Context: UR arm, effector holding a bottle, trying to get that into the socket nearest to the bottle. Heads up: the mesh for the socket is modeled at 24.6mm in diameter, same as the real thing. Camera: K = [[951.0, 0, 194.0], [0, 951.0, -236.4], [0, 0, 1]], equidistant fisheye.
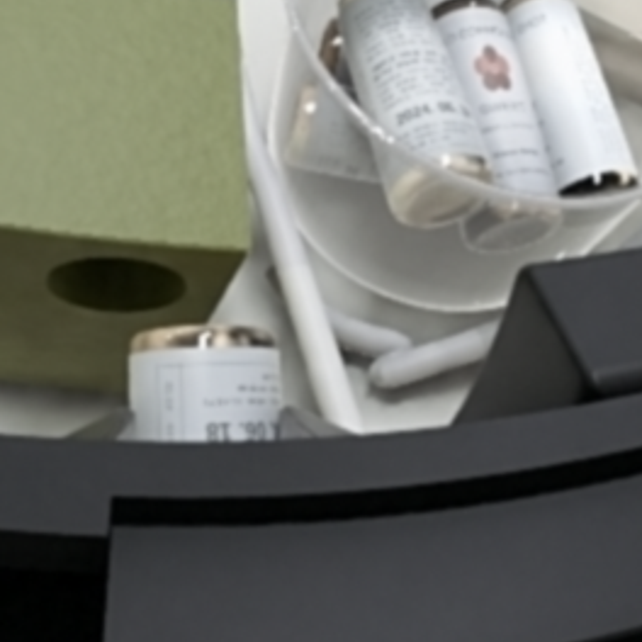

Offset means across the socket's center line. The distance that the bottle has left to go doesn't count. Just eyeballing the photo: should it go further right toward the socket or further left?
It should go further left.

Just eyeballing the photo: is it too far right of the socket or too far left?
It's too far right.

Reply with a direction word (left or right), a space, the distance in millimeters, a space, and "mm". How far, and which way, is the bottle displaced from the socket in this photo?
right 15 mm

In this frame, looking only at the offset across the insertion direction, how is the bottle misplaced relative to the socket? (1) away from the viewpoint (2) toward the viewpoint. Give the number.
2

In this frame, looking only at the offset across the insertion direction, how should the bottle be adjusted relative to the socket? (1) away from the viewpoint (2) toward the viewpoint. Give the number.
1

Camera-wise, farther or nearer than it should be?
Nearer

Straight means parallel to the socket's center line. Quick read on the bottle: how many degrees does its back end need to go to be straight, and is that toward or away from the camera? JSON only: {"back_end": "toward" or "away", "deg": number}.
{"back_end": "toward", "deg": 13}

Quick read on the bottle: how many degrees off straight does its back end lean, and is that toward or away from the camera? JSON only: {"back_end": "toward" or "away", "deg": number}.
{"back_end": "away", "deg": 13}
